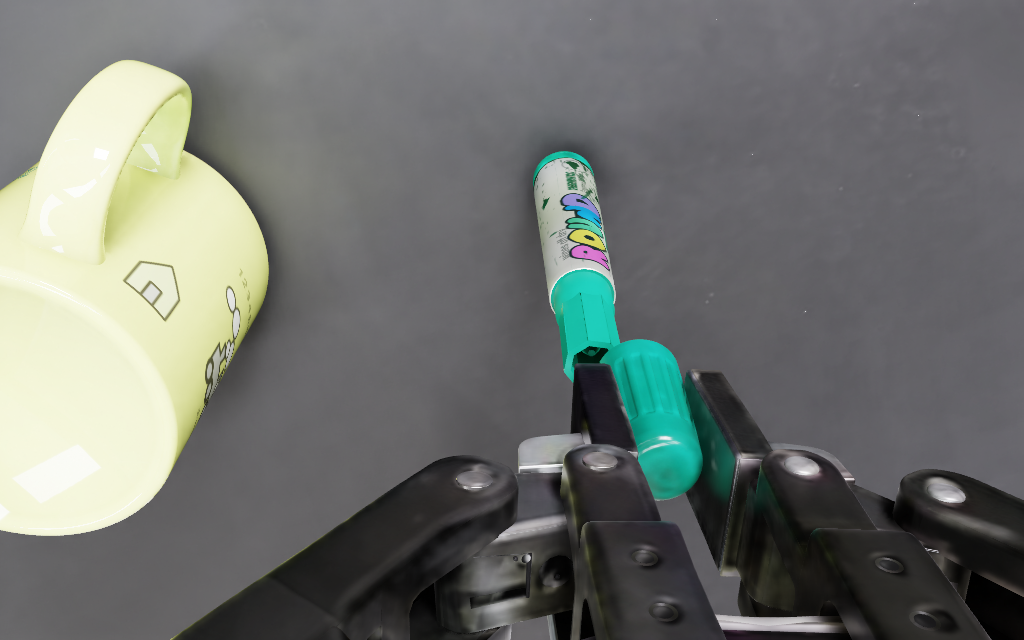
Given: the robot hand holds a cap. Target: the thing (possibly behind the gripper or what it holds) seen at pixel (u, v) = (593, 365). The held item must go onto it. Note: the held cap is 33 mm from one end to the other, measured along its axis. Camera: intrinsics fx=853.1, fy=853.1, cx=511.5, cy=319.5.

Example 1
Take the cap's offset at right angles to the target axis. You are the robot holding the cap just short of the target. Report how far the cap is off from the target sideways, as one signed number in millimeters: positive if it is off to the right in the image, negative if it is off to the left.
+8 mm

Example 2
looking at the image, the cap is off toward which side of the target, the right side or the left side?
the right side

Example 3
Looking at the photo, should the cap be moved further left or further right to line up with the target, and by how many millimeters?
Further left, 8 mm

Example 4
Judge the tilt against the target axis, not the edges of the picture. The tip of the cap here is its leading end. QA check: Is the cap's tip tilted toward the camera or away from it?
The tip is tilted 2.6° away from the camera.

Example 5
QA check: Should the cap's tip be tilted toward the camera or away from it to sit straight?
The tip should be tilted 2.6° toward the camera.
